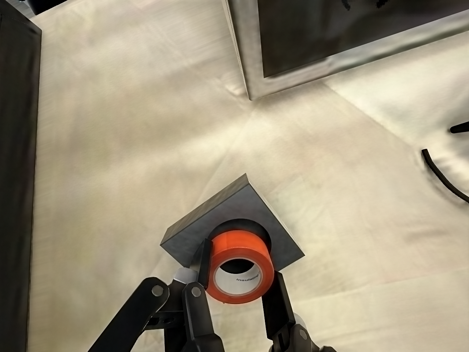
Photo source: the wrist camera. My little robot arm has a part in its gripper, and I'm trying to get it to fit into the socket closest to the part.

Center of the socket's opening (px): (239, 247)
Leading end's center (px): (236, 257)
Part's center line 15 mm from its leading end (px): (237, 272)
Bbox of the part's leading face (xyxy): [203, 229, 268, 282]
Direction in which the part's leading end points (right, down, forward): [-0.06, -0.32, 0.94]
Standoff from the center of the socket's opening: 3.9 mm
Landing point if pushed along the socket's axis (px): (236, 254)
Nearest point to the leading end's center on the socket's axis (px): (239, 250)
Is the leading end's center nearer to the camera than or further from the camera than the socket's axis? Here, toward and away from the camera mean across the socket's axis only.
Further
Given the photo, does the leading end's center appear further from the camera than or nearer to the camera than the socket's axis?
Further
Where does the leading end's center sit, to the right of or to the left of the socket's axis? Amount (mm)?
Left, 3.0 mm
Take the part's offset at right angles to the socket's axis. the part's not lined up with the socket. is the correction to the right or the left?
to the right
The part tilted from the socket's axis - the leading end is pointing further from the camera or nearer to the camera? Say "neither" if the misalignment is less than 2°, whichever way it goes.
neither
